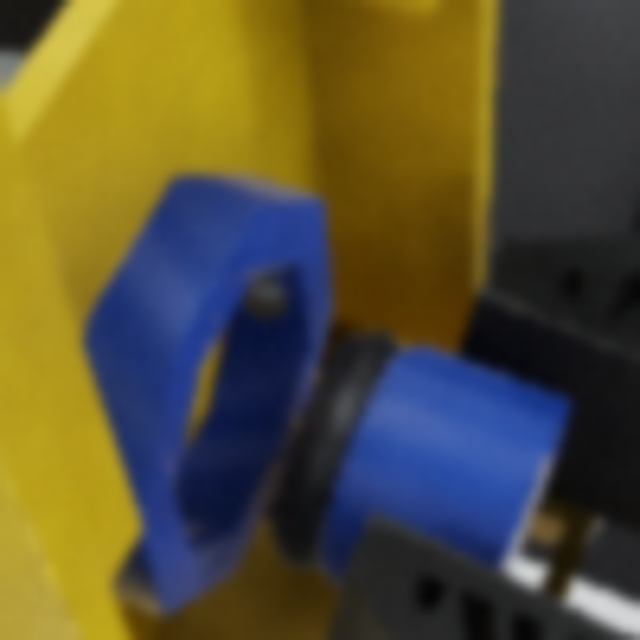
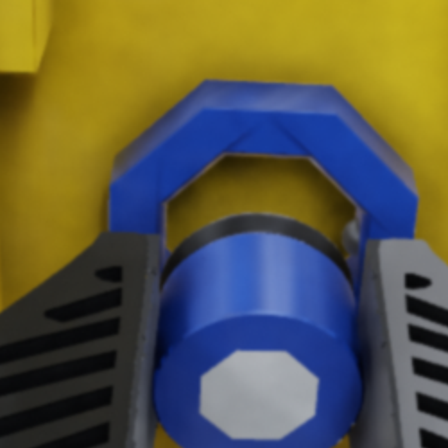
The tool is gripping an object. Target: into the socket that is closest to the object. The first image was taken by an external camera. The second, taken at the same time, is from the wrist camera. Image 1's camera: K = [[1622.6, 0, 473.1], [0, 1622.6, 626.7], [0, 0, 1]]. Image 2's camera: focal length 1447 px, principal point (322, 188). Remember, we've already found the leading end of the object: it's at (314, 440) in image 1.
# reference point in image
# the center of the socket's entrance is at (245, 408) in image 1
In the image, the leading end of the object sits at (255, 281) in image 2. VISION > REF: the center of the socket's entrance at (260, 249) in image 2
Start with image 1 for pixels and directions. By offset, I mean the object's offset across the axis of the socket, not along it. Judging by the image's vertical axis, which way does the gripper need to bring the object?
Up

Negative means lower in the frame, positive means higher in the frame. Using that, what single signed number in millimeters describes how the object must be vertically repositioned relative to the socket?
+0.7 mm
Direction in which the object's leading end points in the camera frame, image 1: [-0.93, -0.36, 0.05]
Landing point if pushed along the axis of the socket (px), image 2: (255, 251)
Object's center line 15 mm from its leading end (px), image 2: (258, 367)

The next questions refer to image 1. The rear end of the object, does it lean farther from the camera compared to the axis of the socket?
Yes
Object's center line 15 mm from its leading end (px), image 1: (476, 503)
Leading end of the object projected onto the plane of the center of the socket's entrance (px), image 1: (242, 416)
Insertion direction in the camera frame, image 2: [-0.05, -0.47, 0.88]
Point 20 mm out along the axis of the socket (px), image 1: (460, 481)

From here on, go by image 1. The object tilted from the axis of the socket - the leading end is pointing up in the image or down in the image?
Up

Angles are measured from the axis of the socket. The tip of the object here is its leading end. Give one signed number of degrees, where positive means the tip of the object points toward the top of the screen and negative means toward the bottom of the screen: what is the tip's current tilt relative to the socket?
2
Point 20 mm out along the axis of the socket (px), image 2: (263, 344)
